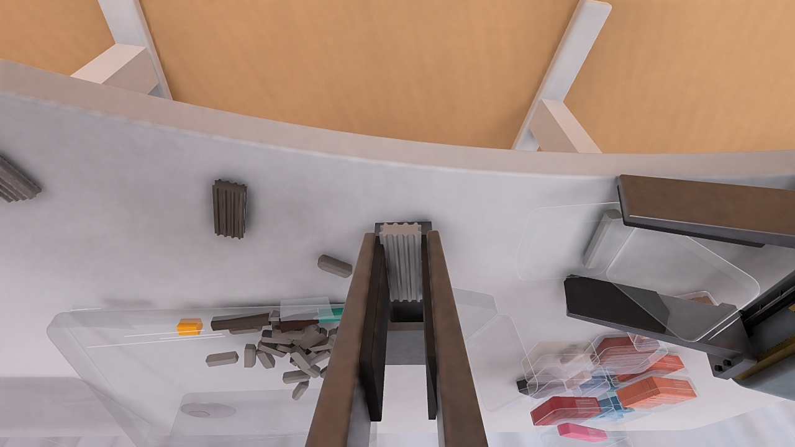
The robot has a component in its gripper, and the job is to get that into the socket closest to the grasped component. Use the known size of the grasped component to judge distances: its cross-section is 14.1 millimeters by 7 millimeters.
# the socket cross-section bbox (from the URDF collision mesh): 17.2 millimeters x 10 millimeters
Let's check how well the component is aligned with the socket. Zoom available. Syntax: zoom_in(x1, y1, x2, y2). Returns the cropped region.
zoom_in(360, 210, 510, 360)
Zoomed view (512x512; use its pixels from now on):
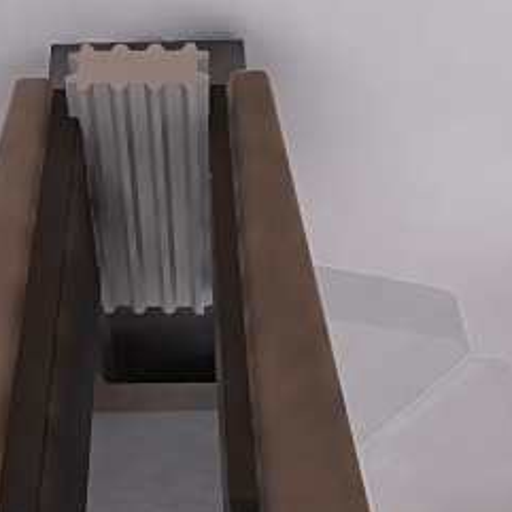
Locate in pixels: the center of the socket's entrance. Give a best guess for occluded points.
[162, 347]
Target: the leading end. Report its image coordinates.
[154, 289]
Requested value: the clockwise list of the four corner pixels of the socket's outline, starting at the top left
[97, 314], [227, 312], [231, 382], [94, 384]
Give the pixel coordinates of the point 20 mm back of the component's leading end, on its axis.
[145, 175]
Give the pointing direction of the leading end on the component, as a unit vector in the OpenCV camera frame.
[0.06, 0.76, 0.65]
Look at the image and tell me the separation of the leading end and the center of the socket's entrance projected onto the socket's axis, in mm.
14
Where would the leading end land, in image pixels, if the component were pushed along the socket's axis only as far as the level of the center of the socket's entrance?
[158, 348]
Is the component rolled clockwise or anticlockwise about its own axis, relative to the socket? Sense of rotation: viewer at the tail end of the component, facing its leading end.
clockwise
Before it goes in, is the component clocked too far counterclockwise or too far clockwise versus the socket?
clockwise
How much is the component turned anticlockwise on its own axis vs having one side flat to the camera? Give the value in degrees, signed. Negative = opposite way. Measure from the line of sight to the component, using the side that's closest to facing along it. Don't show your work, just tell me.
-6
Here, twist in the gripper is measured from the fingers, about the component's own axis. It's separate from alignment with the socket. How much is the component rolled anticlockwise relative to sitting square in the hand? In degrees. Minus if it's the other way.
-2
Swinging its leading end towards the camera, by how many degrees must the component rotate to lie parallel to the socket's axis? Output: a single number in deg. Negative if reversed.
-6
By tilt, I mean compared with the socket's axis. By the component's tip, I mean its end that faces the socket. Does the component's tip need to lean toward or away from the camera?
It needs to lean away from the camera.
